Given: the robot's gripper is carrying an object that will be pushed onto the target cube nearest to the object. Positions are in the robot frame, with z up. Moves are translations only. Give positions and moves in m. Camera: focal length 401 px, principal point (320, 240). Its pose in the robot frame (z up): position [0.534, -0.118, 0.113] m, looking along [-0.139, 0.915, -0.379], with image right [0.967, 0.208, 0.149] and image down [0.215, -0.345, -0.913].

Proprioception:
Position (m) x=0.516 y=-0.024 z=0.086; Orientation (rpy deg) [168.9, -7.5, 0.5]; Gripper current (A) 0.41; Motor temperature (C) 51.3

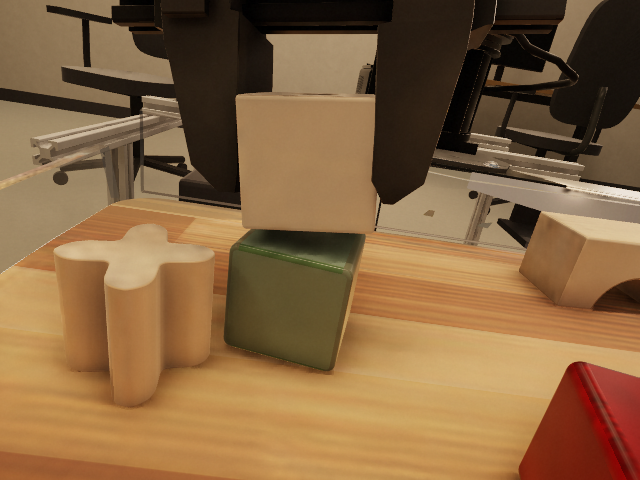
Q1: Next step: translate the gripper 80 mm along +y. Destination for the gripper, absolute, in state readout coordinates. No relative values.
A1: x=0.516 y=0.056 z=0.086
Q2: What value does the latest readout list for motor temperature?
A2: 51.3 C
